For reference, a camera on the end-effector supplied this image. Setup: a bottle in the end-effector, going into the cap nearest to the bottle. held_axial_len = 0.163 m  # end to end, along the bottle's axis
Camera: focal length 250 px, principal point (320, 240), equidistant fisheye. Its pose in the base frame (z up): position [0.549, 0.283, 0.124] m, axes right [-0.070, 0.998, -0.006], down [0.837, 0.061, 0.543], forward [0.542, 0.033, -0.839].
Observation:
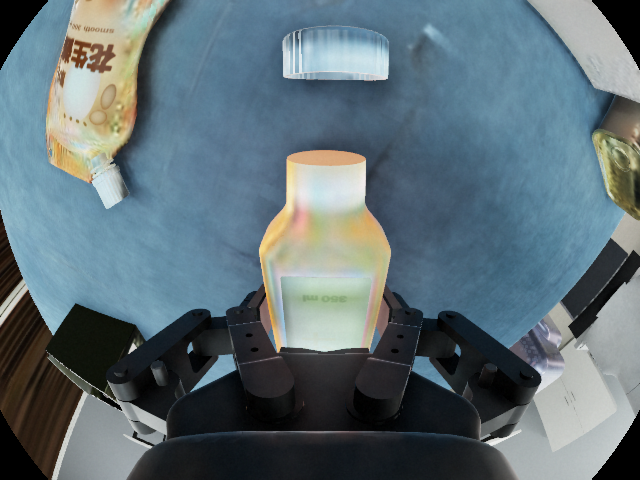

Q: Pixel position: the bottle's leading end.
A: (326, 156)
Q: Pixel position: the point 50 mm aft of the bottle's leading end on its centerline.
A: (324, 256)
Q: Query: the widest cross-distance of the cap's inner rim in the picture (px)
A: 95 px
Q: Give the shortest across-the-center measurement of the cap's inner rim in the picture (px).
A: 8 px
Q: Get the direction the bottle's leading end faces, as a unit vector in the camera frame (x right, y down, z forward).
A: [0.00, -0.86, -0.51]
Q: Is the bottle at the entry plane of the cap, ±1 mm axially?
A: No
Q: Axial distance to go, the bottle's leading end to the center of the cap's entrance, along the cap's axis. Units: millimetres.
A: 34 mm
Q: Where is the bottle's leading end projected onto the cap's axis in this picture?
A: (334, 156)
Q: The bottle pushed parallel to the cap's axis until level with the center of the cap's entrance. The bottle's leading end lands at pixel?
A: (326, 76)
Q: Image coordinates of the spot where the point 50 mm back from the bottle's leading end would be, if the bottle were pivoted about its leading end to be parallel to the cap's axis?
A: (325, 254)
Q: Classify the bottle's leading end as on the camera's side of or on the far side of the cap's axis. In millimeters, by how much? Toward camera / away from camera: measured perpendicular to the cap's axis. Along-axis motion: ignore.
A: Can't tell exactly from this view: somewhere between 14 mm to the camera's side and 6 mm to the far side. I'd look again from closer, or from another side.
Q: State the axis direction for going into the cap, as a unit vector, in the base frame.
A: [-1.00, -0.07, 0.00]
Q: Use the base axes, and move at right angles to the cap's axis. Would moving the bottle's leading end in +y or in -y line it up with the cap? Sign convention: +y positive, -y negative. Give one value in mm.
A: +4
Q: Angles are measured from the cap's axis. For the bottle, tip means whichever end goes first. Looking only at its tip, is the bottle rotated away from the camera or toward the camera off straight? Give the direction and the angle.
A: Away from the camera, 2°
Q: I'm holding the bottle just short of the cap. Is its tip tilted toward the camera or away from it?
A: Away from the camera.
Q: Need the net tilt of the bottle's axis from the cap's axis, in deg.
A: 2°
